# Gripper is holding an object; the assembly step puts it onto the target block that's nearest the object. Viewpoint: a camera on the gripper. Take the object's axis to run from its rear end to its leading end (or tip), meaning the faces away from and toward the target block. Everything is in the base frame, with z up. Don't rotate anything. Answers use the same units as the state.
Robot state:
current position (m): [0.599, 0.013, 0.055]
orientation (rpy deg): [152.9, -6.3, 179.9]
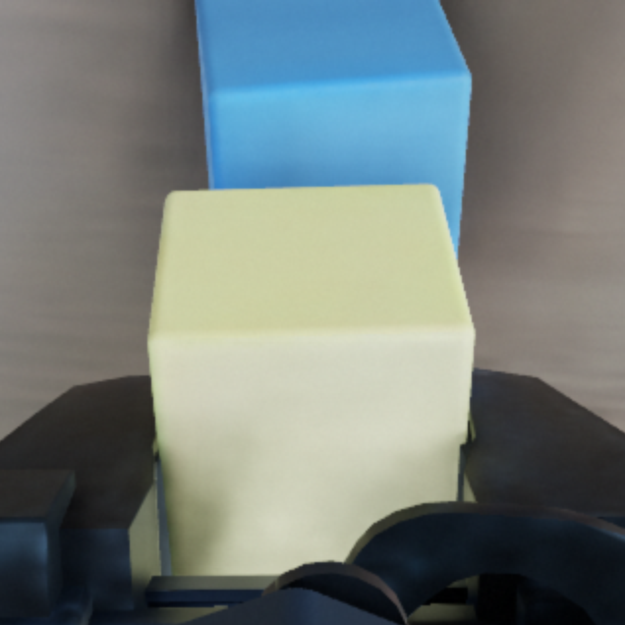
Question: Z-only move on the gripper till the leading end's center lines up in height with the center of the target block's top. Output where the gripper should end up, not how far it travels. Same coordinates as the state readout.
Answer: [0.599, 0.013, 0.041]
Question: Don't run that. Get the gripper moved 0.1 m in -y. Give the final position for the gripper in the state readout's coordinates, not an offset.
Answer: [0.599, -0.087, 0.055]
